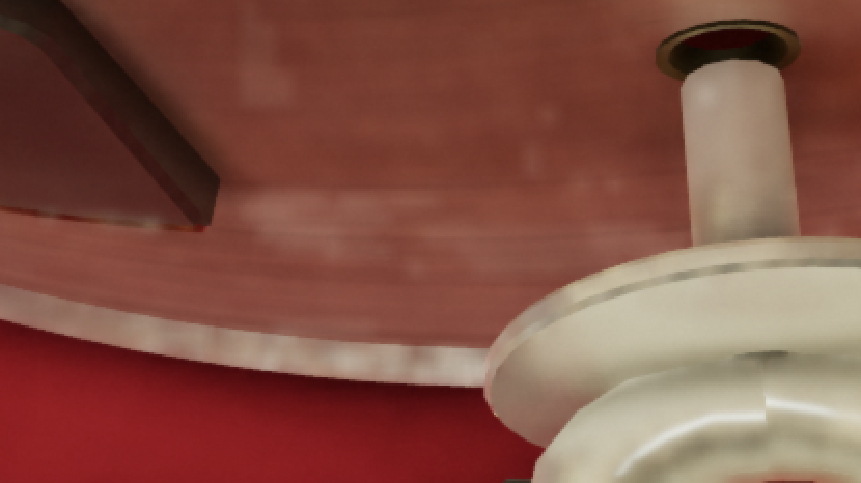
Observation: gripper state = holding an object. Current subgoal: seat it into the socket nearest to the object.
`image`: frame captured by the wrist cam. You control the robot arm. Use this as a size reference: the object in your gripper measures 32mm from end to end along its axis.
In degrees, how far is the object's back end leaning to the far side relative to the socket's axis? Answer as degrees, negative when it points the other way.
-5.8
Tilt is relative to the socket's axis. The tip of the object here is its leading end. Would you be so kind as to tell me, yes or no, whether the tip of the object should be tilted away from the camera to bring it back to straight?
No
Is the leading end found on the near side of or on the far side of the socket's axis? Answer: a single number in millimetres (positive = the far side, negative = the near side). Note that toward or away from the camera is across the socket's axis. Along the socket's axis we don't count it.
0.1
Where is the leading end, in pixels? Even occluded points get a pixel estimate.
[732, 85]
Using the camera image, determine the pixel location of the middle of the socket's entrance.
[728, 56]
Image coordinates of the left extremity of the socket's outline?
[670, 61]
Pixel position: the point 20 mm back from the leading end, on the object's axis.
[765, 443]
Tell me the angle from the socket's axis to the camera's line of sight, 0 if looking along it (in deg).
66.5°
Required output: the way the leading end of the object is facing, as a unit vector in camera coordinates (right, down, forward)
[-0.10, -0.83, 0.55]
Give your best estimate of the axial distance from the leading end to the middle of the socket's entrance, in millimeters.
1.6 mm
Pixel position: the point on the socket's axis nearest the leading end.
[730, 84]
